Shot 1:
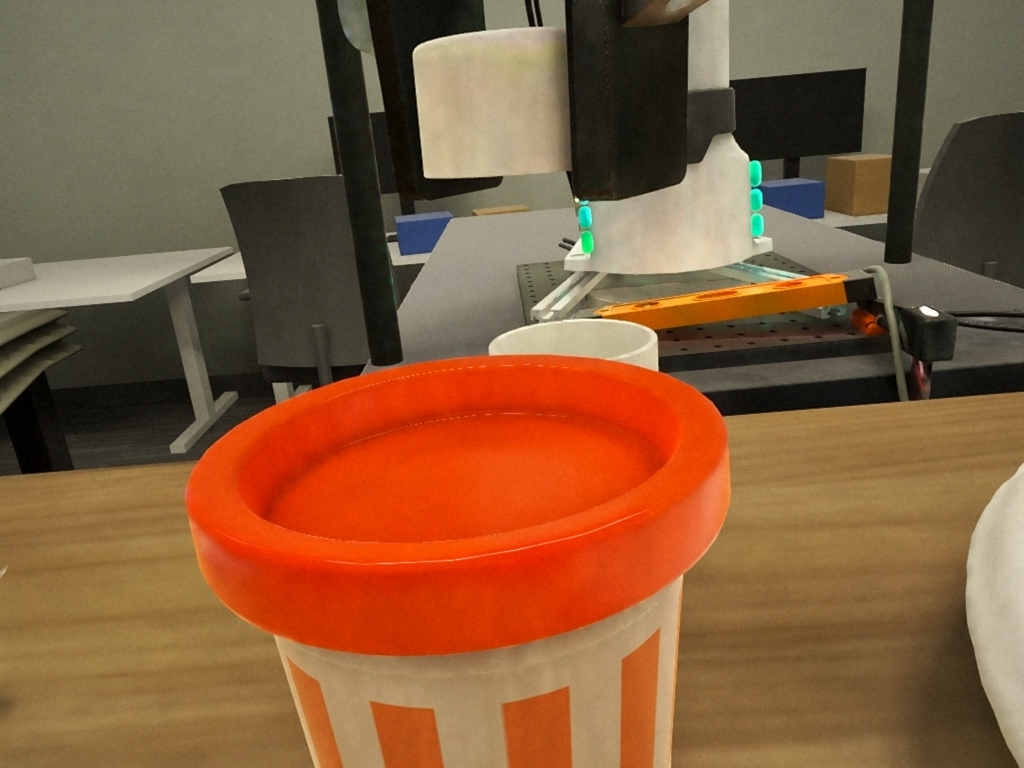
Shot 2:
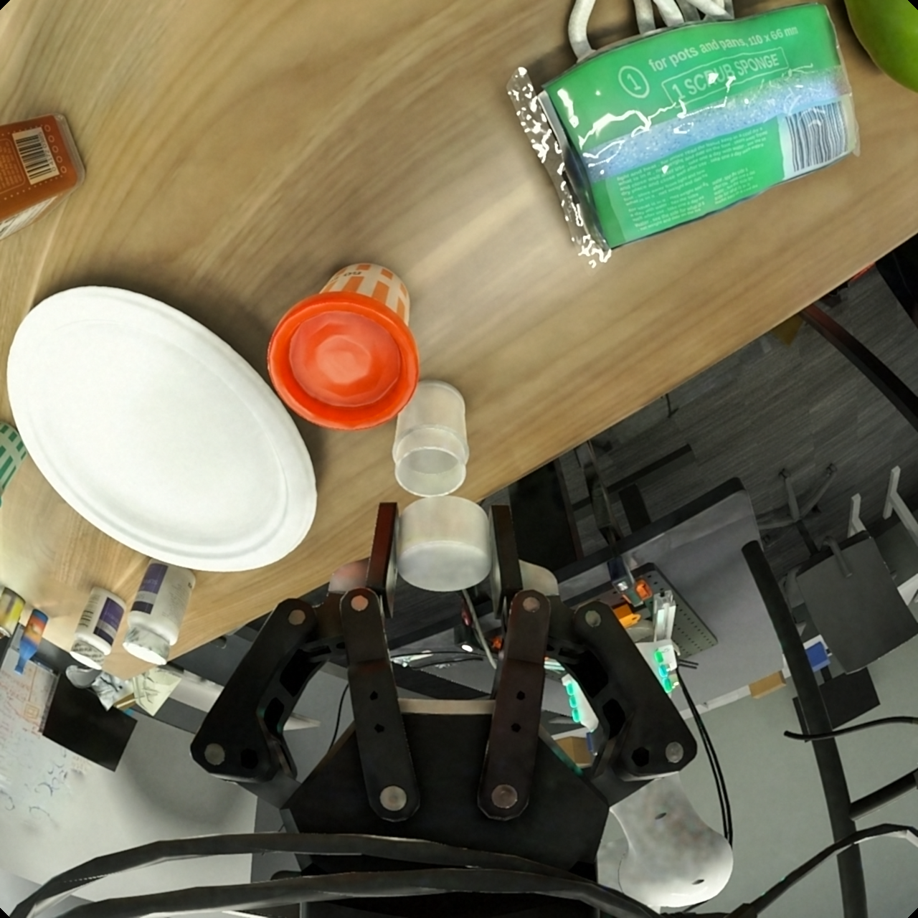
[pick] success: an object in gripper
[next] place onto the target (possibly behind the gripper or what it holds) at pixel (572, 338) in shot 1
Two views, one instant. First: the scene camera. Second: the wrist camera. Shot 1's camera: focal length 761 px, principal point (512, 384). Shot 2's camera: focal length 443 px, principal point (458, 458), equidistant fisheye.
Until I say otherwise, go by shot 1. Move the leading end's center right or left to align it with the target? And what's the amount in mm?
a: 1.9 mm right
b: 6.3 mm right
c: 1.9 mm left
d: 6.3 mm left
b
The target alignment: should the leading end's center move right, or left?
Right
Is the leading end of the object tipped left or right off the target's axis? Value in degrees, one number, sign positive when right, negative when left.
-0.7
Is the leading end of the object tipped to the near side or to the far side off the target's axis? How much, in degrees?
1.2° to the near side
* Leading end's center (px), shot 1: (523, 170)
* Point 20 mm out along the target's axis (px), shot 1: (565, 224)
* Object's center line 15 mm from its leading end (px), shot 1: (517, 73)
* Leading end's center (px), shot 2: (443, 524)
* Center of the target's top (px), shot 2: (430, 473)
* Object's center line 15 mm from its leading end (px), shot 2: (443, 558)
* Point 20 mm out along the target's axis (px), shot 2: (429, 510)
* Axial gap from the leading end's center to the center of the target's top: 29.2 mm
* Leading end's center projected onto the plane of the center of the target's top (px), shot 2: (443, 468)
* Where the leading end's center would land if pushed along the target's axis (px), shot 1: (536, 340)
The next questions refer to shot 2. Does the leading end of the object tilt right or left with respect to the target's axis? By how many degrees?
0.2° left
